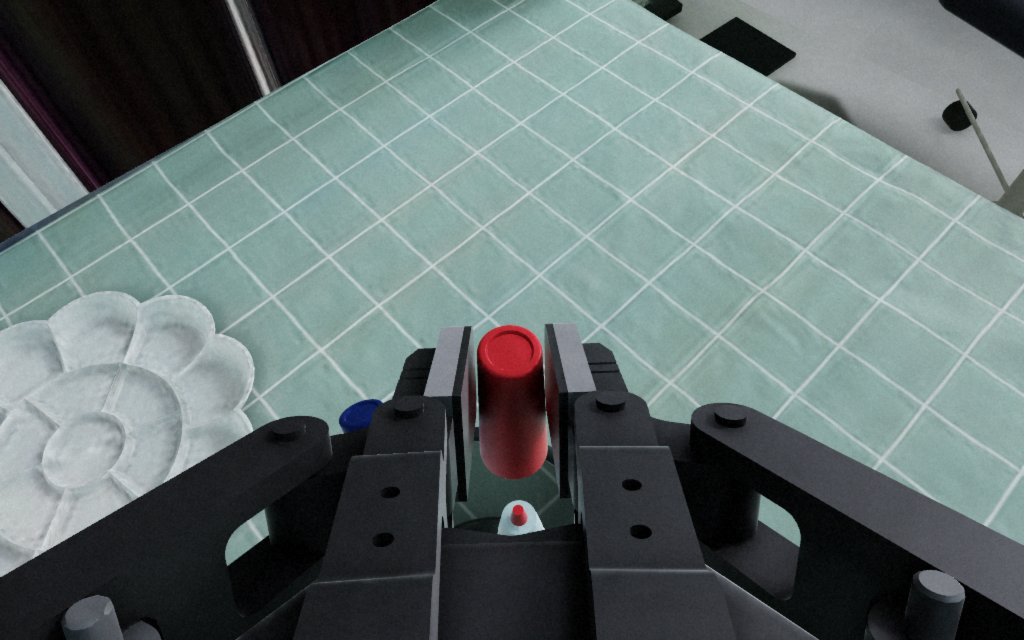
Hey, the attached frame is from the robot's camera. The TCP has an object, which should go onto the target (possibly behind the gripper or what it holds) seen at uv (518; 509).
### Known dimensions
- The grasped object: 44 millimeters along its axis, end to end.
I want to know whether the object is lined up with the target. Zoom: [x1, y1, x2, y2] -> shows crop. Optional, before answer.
[460, 390, 620, 550]
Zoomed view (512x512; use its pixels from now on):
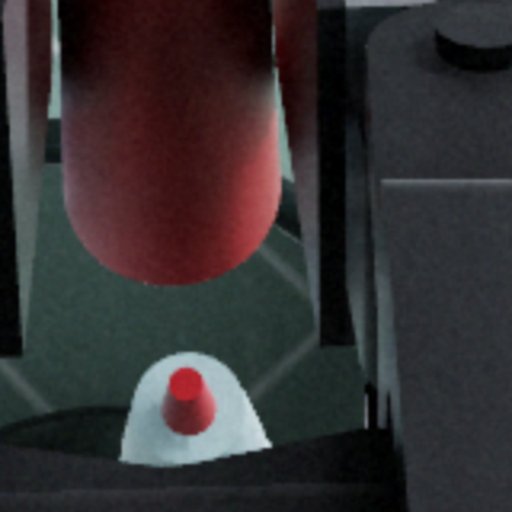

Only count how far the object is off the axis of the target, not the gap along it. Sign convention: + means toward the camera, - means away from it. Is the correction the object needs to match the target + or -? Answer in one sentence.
The correction is +.

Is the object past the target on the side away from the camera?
Yes

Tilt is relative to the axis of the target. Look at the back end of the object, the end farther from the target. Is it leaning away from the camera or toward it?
Away

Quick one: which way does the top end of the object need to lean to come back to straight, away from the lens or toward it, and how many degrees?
Toward the lens, 4°

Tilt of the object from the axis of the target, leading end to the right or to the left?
Left

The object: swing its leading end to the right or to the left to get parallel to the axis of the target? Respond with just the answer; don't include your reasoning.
Right
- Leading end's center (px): (172, 185)
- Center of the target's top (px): (186, 383)
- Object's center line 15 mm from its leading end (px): (168, 94)
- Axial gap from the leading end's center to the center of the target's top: 24 mm
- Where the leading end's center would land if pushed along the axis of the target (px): (183, 290)
